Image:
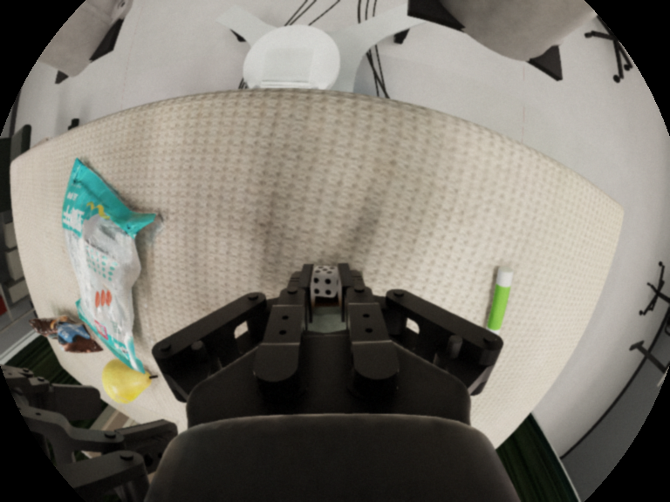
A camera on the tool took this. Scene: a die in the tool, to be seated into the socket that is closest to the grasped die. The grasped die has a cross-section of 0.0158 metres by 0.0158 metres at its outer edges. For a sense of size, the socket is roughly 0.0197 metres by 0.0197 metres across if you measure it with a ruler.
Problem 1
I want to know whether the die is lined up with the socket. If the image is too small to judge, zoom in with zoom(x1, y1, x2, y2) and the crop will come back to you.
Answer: zoom(280, 240, 380, 340)
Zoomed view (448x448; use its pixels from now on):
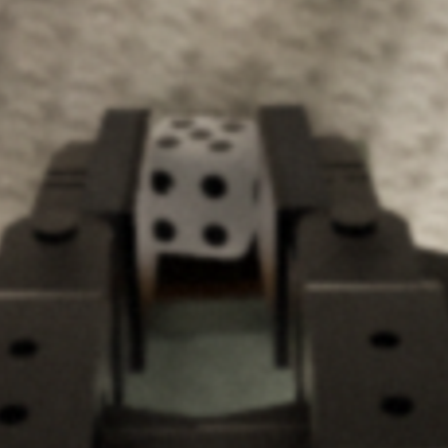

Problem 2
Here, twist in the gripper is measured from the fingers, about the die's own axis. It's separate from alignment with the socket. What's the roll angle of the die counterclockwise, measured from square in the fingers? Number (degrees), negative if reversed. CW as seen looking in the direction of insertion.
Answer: -14

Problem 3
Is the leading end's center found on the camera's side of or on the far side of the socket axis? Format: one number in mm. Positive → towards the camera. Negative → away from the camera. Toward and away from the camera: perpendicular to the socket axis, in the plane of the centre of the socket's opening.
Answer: -0.4

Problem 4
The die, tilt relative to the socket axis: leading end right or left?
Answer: Left

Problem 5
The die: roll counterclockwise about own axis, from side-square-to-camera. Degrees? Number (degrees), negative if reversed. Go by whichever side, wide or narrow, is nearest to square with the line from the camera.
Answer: -15

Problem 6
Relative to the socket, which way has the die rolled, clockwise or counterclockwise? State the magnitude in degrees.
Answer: 10° clockwise

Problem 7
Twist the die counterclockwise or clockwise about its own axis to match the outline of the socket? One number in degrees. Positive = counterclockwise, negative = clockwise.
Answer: 10

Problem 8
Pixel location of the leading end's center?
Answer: (203, 234)

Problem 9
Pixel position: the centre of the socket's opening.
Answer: (203, 261)

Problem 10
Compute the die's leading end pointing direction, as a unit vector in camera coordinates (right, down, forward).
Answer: [0.01, 0.95, 0.30]

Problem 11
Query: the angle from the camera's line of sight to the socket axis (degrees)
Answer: 62

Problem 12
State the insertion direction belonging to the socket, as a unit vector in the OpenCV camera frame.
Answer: [0.08, 0.95, 0.30]

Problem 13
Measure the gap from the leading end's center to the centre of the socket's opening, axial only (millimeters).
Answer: 4.1

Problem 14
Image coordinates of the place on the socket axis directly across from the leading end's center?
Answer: (200, 236)

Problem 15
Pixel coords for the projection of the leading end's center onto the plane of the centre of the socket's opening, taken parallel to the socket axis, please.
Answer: (206, 259)

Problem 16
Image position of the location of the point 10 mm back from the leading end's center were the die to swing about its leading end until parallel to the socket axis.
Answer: (197, 172)
